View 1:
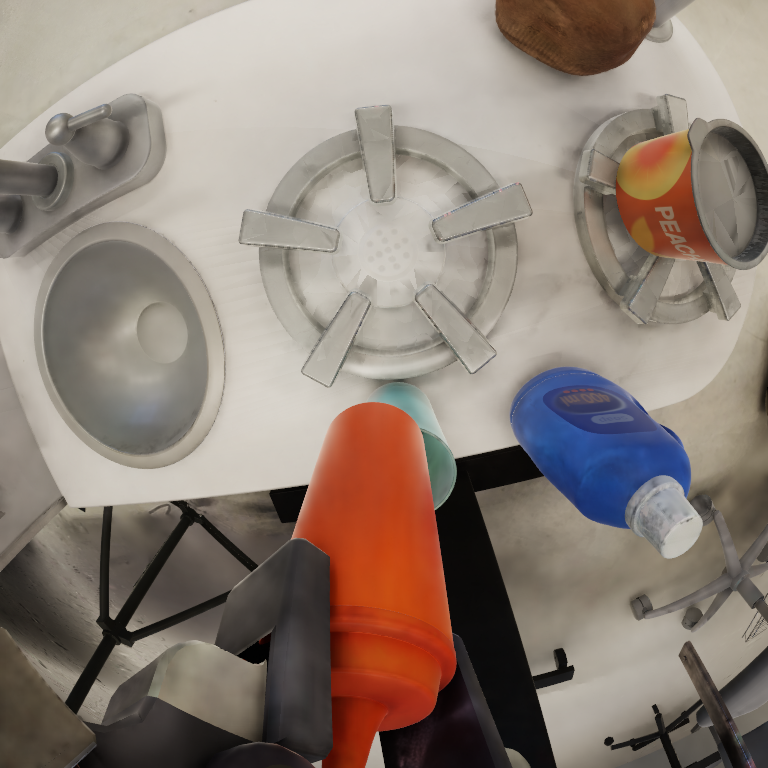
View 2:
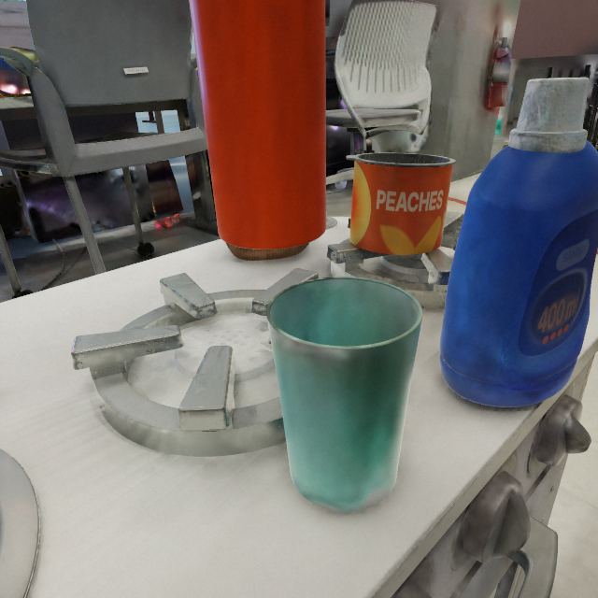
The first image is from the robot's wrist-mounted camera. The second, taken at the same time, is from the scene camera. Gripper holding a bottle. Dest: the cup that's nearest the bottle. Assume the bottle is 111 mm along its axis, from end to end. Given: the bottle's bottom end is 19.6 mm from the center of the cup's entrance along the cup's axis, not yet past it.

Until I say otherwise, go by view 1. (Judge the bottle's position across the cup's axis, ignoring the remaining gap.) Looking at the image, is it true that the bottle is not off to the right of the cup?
Yes

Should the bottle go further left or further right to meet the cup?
right

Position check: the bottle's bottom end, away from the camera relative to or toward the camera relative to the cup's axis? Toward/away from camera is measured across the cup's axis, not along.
toward

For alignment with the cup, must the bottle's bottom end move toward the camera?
no

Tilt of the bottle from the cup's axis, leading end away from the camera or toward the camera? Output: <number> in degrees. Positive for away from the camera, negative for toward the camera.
-1
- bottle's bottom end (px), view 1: (374, 446)
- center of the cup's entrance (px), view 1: (400, 477)
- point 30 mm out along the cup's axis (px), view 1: (402, 521)
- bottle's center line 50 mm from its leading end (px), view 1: (365, 547)
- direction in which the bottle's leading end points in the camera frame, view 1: [0.02, -0.34, 0.94]
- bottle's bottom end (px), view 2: (272, 231)
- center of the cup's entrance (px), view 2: (343, 306)
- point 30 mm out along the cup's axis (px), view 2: (343, 209)
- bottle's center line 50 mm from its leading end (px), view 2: (261, 52)
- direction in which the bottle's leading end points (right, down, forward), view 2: [0.03, 0.89, 0.45]
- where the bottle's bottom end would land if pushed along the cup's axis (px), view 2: (276, 287)
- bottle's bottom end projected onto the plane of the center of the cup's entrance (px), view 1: (376, 423)
